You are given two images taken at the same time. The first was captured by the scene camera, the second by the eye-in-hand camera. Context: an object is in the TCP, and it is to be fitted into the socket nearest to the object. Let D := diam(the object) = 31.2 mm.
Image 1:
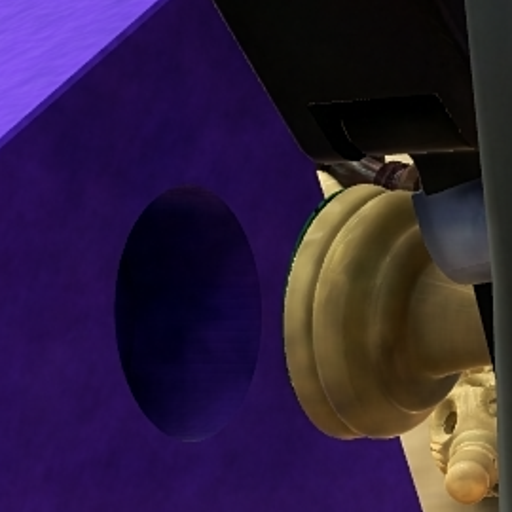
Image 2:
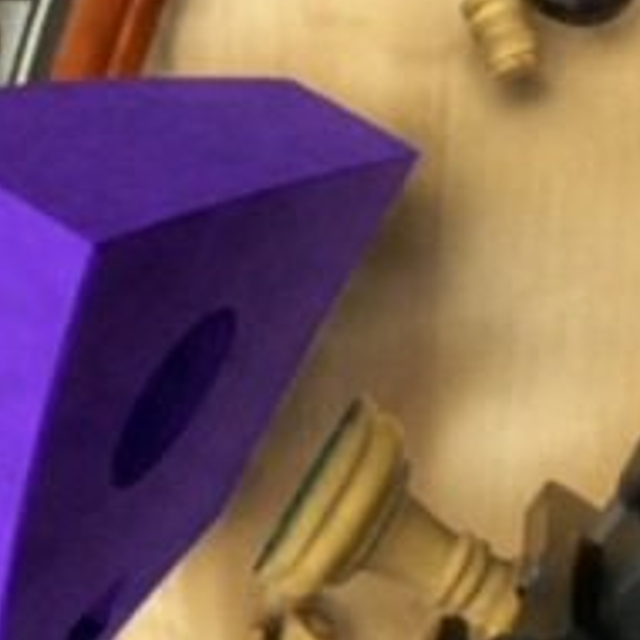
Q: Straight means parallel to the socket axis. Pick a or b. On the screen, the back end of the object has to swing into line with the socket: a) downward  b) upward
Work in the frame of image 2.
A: a
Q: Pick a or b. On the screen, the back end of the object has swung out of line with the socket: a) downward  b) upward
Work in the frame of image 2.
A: b
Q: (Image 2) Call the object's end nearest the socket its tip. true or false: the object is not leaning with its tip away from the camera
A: true
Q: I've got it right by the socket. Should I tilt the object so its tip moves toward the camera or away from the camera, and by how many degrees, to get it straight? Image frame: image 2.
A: Tip away from the camera, 5°
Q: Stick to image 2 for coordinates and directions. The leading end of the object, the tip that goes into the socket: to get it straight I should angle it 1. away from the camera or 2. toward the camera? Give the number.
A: 1
